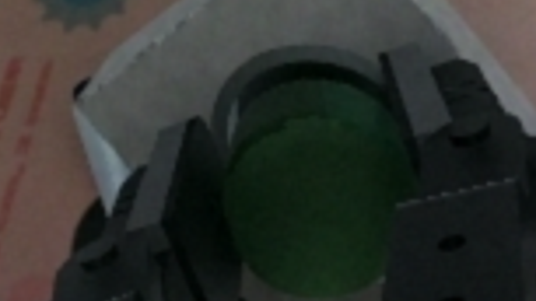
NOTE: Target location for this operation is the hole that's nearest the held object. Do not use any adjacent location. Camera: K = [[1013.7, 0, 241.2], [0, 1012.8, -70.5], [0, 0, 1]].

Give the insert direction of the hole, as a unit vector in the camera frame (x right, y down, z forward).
[0.13, -0.23, 0.96]
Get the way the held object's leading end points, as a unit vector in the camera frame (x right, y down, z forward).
[0.05, -0.18, 0.98]
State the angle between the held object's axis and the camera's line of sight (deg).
23
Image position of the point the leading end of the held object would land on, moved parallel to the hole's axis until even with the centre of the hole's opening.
[317, 154]
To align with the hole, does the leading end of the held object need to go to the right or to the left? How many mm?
0.4 mm left
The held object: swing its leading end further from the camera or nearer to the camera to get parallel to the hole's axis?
nearer
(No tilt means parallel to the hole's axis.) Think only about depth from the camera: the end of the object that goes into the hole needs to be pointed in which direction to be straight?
Toward the camera
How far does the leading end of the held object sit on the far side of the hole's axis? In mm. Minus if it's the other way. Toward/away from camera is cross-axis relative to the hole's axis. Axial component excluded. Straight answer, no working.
1.7
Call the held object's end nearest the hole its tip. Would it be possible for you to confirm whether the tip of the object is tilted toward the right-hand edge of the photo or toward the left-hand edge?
It is tilted toward the left-hand edge.
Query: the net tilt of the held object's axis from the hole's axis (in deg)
6
